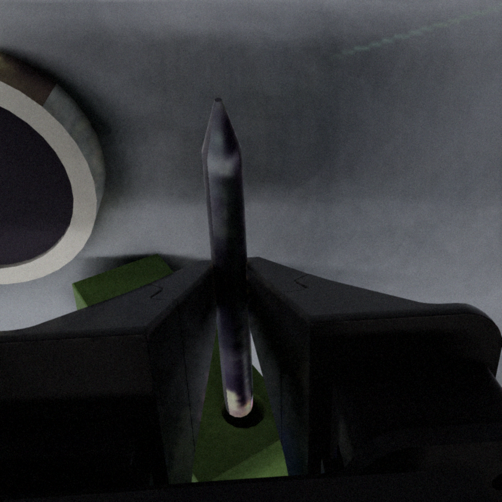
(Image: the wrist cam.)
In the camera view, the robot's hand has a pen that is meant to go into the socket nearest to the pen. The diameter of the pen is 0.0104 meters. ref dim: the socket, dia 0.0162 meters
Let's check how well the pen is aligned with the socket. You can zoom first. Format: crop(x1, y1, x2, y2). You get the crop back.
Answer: crop(180, 320, 330, 470)
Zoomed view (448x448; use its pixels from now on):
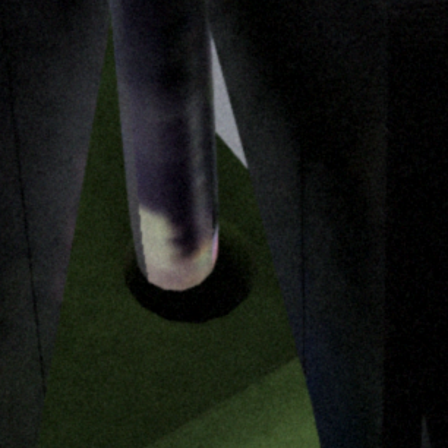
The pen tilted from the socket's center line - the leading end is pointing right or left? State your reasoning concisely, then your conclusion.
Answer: Leading end at (177, 258)
30 mm back along its center line: (167, 116)
If it were straight, that would be at (185, 87)
The difference has a component of 16.3 px left
At about 9.35 px/mm, that's 16.3 / 9.35 = 1.7 mm
Its rear end leans asin(1.7 / 30) = 3° that way, so its leading end points right
So: right
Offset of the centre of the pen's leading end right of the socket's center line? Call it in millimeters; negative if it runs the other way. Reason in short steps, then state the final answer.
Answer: Leading end at (177, 258), socket at (190, 264)
Gap along the axis ≈ 0.6 mm
Pushed straight in, it lands at (176, 261)
Its miss has a component of 13.3 px left
Scale that way ≈ 8.39 px/mm
Offset = 13.3 / 8.39 = 1.6 mm
So: -1.6
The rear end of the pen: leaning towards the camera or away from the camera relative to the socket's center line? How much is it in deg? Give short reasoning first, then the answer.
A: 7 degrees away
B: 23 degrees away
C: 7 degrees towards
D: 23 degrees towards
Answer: If it were straight, the pen would be seen about 36° from end-on
It's seen about 29° from end-on
Its rear end leans 36 - 29 = 7° towards the camera, so its leading end points away from the camera
So: C
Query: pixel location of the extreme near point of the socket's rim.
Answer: (187, 323)
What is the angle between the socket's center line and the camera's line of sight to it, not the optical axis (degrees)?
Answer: 36 degrees
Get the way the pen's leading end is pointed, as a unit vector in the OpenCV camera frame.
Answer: [0.02, 0.71, 0.71]
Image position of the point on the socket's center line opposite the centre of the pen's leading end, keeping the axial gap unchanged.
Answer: (190, 261)
